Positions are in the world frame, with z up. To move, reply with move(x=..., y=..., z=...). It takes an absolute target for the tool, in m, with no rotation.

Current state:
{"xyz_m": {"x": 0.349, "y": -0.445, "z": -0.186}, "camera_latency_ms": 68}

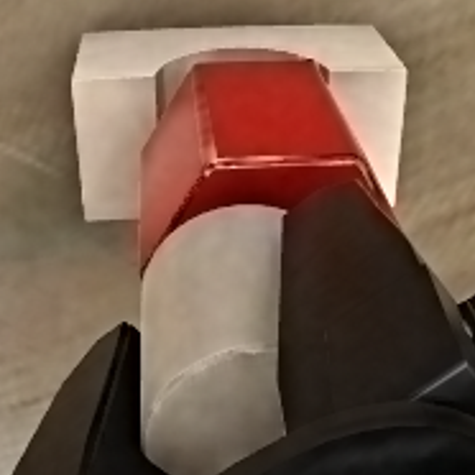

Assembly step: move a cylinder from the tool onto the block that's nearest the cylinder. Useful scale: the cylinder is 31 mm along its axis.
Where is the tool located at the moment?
{"x": 0.349, "y": -0.445, "z": -0.186}
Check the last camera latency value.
68 ms
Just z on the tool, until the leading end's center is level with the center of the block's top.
move(x=0.349, y=-0.445, z=-0.189)
